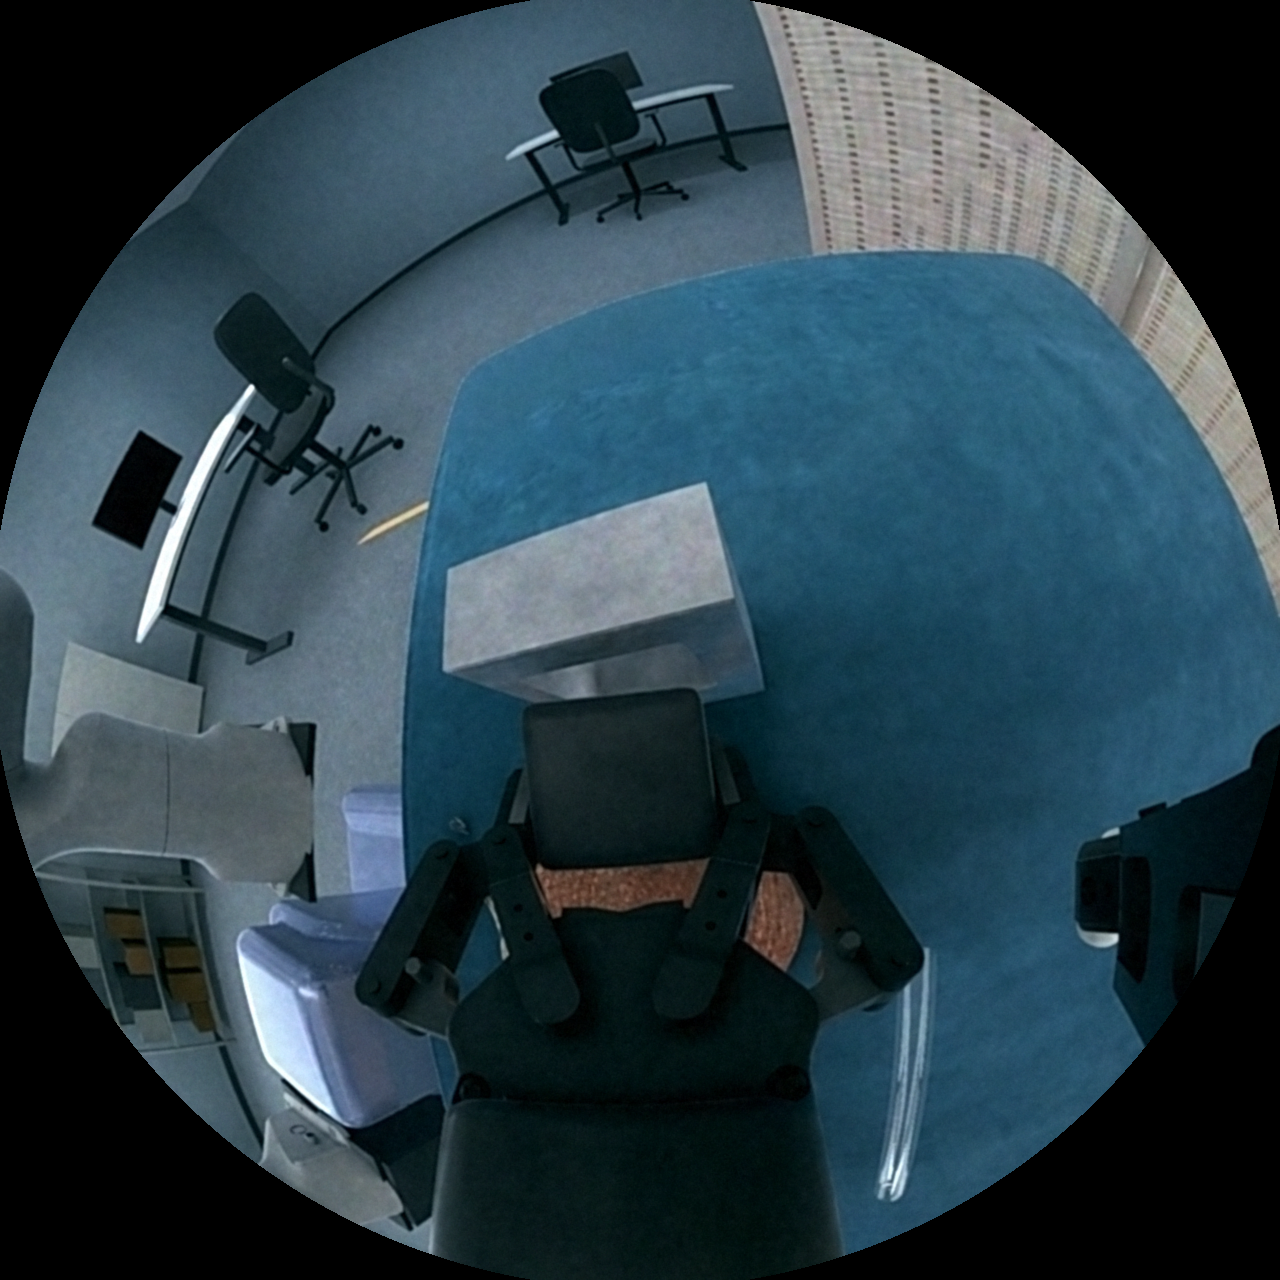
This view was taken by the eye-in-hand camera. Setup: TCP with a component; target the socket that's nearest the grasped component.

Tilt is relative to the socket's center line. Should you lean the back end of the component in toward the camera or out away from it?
toward
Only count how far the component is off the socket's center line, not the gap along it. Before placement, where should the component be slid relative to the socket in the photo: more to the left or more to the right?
It should be slid more to the right.
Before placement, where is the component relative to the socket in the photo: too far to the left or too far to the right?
It's too far to the left.
